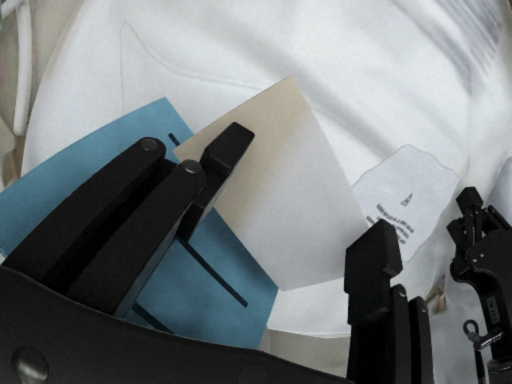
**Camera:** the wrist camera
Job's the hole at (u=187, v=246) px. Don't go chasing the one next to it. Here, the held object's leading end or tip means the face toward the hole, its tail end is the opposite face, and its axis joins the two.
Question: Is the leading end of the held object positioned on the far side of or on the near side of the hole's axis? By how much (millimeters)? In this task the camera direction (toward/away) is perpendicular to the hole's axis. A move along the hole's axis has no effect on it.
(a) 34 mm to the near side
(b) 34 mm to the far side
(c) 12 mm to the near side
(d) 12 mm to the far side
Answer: d

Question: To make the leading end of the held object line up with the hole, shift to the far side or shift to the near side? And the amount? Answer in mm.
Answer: 12 mm to the near side

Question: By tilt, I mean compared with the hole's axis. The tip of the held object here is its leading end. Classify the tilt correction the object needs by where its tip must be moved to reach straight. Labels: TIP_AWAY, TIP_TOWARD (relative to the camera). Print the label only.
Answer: TIP_AWAY

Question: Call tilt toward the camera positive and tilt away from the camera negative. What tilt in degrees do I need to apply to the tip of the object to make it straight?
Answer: -6°

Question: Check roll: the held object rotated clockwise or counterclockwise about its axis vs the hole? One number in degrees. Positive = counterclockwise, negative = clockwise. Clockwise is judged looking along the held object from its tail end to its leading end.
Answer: +1

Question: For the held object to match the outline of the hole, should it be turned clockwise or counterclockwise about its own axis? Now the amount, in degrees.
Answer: 1° clockwise
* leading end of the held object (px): (234, 232)
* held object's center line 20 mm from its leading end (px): (280, 215)
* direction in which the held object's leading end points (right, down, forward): [-0.82, 0.36, 0.46]
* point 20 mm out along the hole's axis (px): (223, 234)
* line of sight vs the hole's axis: 37°
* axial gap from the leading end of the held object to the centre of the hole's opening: 14 mm
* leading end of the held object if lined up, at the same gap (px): (211, 238)
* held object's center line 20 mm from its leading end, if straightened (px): (277, 216)
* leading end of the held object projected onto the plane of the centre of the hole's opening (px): (210, 240)
